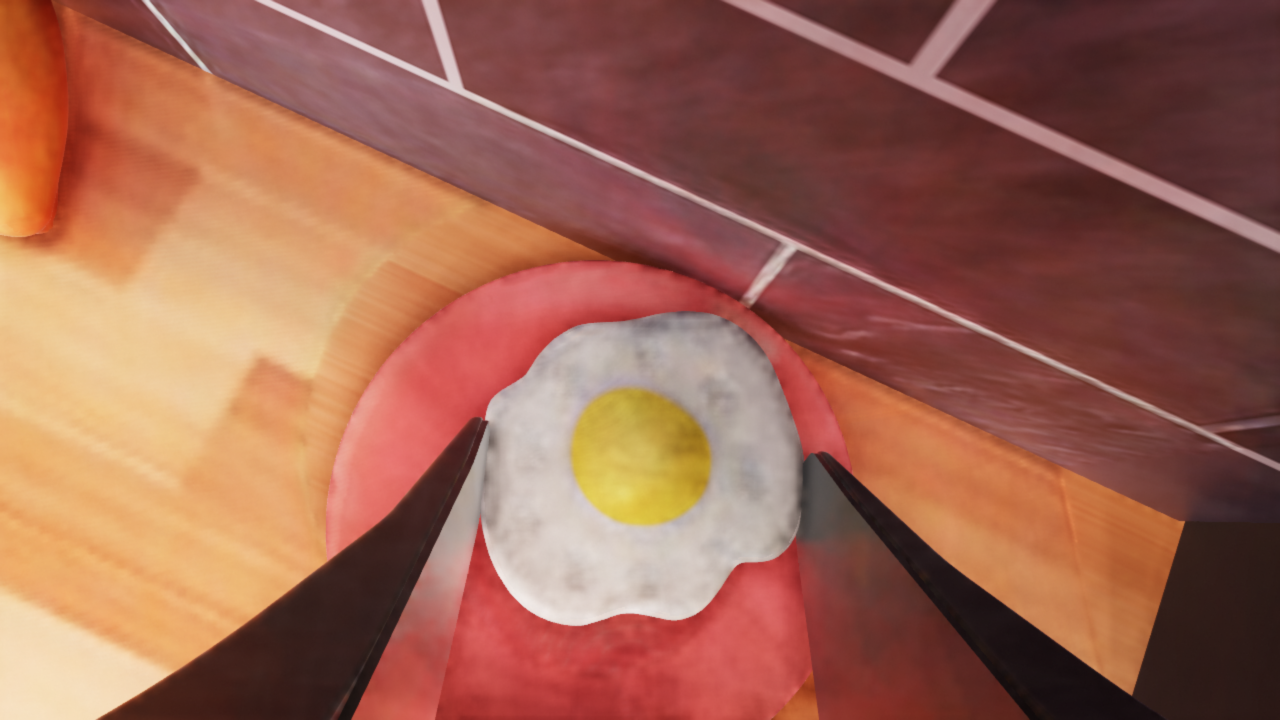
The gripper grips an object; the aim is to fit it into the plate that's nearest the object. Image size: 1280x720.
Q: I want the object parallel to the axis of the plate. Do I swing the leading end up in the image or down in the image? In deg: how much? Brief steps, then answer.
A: Leading end at (639, 461)
10 mm back along its center line: (646, 453)
If it were straight, that would be at (643, 458)
The difference has a component of 5.0 px up in the image
At about 6.16 px/mm, that's 5.0 / 6.16 = 0.8 mm
Its tail end leans asin(0.8 / 10) = 5° that way, so its leading end points down in the image
Final answer: 5° up
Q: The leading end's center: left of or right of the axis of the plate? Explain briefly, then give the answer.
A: Leading end at (639, 461), plate at (603, 514)
Gap along the axis ≈ 7.6 mm
Pushed straight in, it lands at (636, 464)
Its miss has a component of 33.0 px right
Scale that way ≈ 5.44 px/mm
Offset = 33.0 / 5.44 = 6.1 mm
Final answer: right
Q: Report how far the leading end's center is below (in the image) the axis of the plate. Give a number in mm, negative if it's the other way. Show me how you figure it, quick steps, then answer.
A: Leading end at (639, 461), plate at (603, 514)
Gap along the axis ≈ 7.6 mm
Pushed straight in, it lands at (636, 464)
Its miss has a component of 49.7 px up in the image
Scale that way ≈ 5.51 px/mm
Offset = 49.7 / 5.51 = 9.0 mm
Final answer: -9.0
